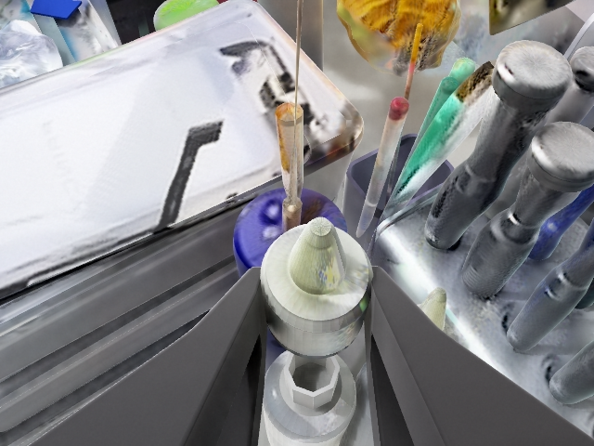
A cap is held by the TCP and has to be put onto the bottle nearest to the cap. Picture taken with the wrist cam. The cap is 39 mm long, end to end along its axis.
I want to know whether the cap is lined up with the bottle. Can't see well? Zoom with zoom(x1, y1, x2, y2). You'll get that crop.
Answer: zoom(200, 126, 520, 446)
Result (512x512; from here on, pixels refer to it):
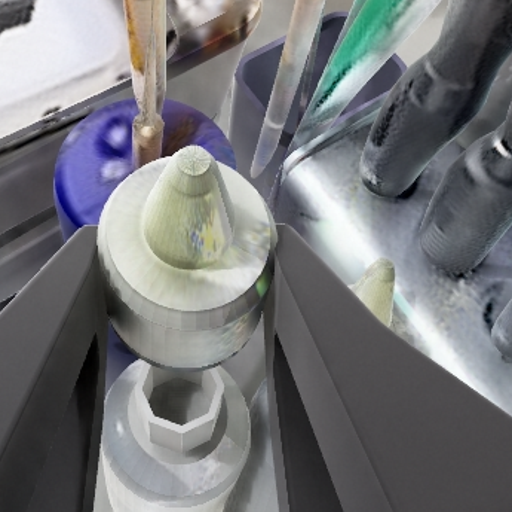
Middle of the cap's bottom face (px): (182, 294)
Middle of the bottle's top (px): (179, 387)
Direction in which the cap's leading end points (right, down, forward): [0.02, 0.50, 0.86]
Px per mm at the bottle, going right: 4.9
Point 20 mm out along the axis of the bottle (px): (180, 356)
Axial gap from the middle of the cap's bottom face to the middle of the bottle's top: 59.1 mm
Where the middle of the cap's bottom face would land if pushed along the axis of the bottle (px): (178, 406)
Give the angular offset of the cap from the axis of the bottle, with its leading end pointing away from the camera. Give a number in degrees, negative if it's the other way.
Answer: 1
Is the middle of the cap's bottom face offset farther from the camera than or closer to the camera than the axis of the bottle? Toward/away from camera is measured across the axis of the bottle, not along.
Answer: Closer
